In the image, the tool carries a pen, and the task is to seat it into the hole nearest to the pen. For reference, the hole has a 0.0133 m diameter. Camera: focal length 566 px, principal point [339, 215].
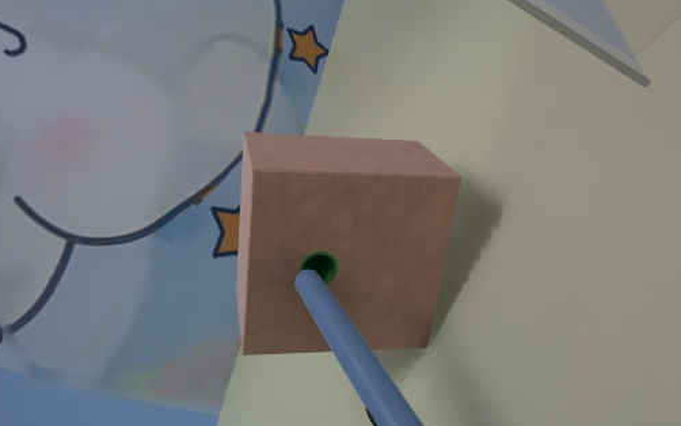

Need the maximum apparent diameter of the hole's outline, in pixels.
33

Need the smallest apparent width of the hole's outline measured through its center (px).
28

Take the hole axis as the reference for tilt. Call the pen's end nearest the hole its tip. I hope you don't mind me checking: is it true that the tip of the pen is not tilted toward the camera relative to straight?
No

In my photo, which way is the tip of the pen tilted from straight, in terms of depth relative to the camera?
Toward the camera

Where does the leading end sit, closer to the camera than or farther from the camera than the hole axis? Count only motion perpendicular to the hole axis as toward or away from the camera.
Closer

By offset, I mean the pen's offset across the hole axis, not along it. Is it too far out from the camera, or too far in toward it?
Too far in toward the camera, 4.9 mm.

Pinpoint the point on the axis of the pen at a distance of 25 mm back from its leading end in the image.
[333, 321]

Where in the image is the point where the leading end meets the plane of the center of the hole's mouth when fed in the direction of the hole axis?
[300, 264]

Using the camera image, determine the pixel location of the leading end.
[304, 276]

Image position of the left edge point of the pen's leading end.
[293, 282]

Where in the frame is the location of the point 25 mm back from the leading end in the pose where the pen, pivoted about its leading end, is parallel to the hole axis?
[315, 311]

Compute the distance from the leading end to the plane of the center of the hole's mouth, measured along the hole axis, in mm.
10.3

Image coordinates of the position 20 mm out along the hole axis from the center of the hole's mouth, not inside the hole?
[328, 294]

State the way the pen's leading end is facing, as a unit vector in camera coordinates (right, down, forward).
[-0.45, -0.56, 0.69]

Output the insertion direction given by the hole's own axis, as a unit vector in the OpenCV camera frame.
[-0.21, -0.39, 0.90]

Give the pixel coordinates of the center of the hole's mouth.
[319, 268]

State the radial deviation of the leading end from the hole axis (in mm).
8.2
